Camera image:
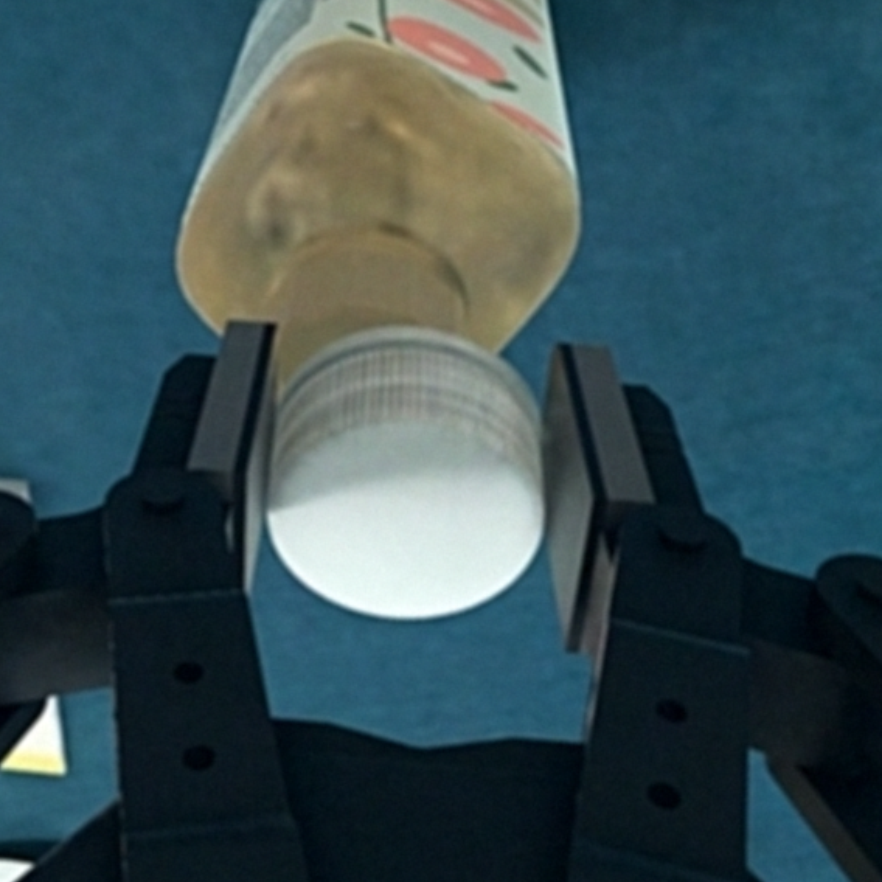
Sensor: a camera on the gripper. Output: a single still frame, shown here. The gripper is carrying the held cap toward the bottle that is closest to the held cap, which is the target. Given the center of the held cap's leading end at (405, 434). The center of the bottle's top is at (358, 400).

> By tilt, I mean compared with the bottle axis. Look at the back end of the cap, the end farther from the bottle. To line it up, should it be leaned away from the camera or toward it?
Toward it
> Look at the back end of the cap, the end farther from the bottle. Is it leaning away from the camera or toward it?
Away
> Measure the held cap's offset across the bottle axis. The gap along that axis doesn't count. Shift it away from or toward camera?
Toward
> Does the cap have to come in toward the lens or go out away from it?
in
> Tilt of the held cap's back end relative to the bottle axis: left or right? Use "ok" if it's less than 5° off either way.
ok
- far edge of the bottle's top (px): (352, 487)
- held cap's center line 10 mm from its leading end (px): (404, 481)
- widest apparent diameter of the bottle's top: 223 px
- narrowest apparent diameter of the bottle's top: 179 px
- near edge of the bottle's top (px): (363, 304)
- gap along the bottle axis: 3 mm
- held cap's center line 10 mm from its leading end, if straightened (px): (403, 479)
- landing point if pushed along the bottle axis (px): (406, 421)
